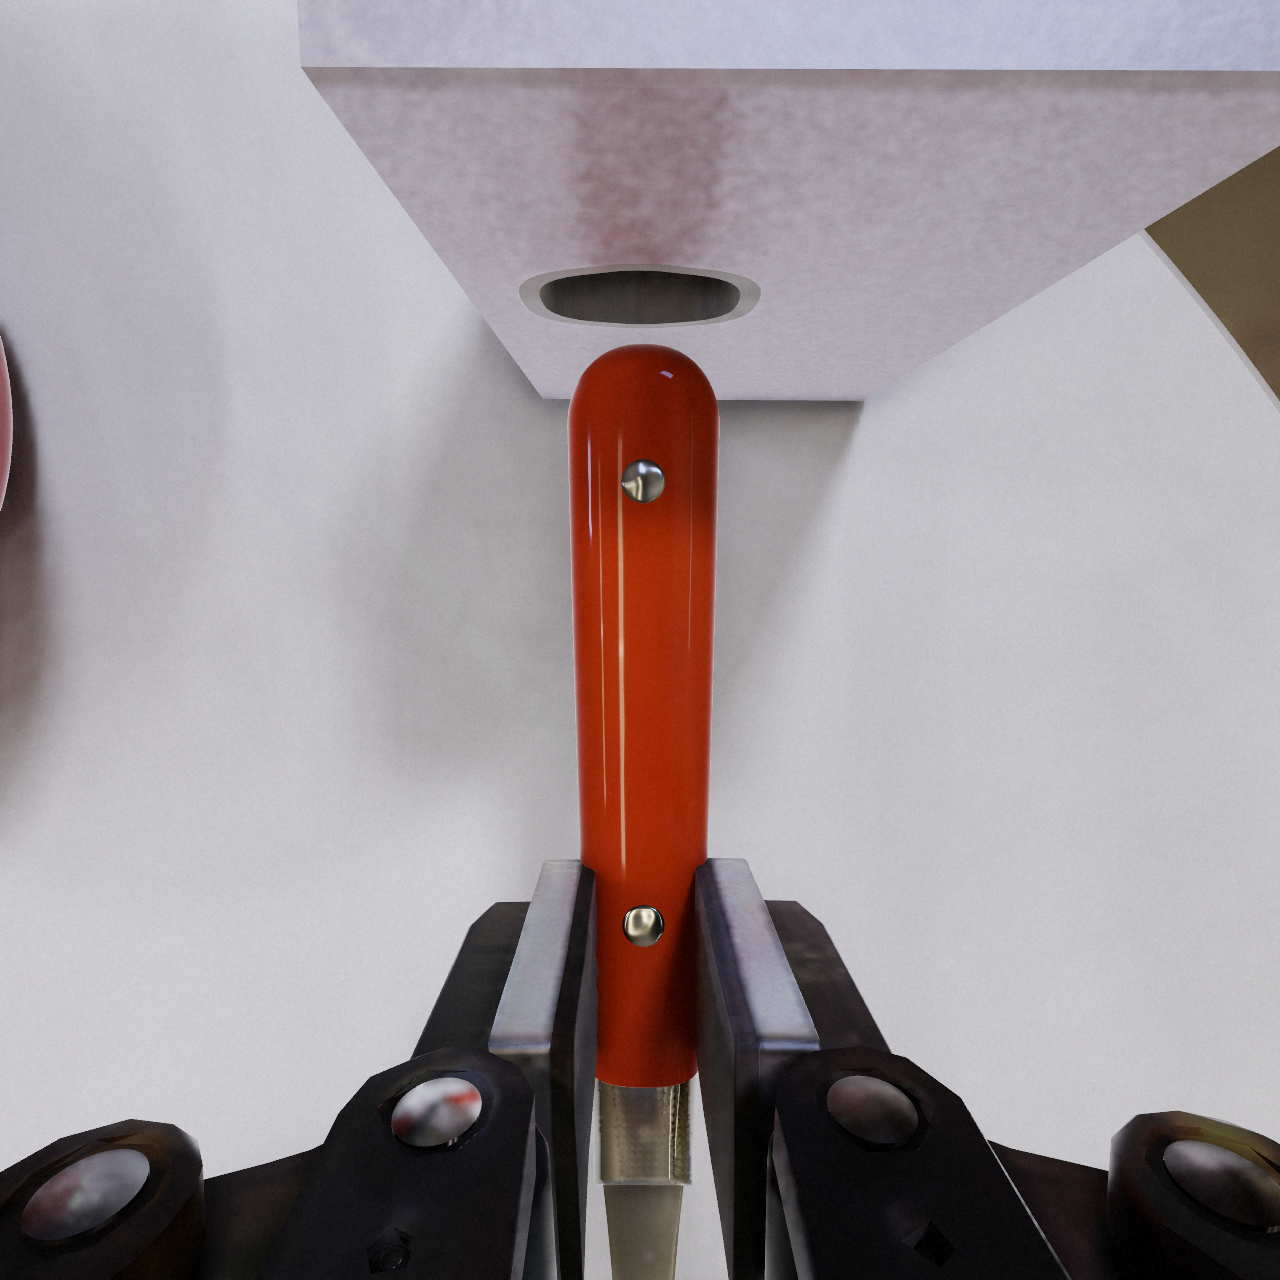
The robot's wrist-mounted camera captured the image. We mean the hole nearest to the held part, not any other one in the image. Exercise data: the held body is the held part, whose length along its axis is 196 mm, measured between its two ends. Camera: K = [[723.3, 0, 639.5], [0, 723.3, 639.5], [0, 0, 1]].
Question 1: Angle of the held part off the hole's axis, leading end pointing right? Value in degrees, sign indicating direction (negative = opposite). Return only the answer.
0
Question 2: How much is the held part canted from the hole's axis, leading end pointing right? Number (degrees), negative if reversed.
0
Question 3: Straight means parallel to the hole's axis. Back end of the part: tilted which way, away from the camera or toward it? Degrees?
Toward the camera, 5°
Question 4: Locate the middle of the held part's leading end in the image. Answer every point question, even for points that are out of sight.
[643, 347]
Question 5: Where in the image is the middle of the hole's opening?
[640, 300]
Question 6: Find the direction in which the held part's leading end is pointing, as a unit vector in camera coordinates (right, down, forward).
[0.00, -1.00, -0.05]
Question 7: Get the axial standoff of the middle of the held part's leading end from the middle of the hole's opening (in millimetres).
5.4
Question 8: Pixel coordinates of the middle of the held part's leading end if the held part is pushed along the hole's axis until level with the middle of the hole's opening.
[644, 299]
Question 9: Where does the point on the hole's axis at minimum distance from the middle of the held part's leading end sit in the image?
[639, 348]
